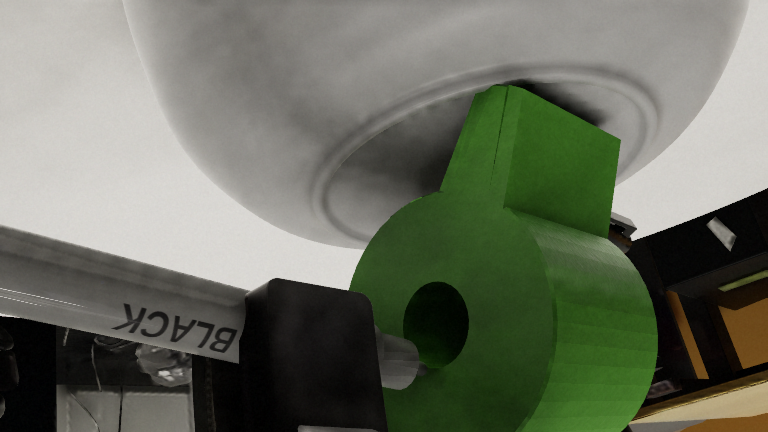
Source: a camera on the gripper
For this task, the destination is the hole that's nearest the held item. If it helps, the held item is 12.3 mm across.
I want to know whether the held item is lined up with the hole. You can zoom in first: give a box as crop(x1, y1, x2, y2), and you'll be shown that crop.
crop(310, 202, 540, 432)
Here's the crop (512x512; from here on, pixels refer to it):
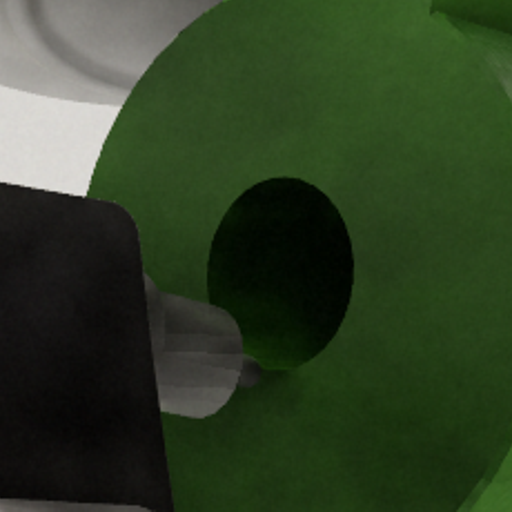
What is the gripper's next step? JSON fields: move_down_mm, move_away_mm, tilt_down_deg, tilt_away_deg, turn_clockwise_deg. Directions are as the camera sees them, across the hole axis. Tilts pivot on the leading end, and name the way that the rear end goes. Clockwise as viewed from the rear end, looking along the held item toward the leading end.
{"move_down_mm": -9.0, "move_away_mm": -0.9, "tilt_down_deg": 8, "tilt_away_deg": -4, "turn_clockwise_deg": 0}
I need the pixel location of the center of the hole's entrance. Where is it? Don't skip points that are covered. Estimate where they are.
[277, 272]
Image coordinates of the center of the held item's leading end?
[257, 374]
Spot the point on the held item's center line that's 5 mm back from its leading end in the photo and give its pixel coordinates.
[216, 364]
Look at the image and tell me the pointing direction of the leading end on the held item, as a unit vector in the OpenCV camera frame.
[0.73, 0.30, 0.61]
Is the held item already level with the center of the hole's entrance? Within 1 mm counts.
Yes
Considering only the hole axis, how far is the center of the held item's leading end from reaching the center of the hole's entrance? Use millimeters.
0.8 mm
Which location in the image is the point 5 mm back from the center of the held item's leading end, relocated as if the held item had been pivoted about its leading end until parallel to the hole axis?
[219, 372]
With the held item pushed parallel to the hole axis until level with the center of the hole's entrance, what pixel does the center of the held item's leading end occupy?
[263, 374]
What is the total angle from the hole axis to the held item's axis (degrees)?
9
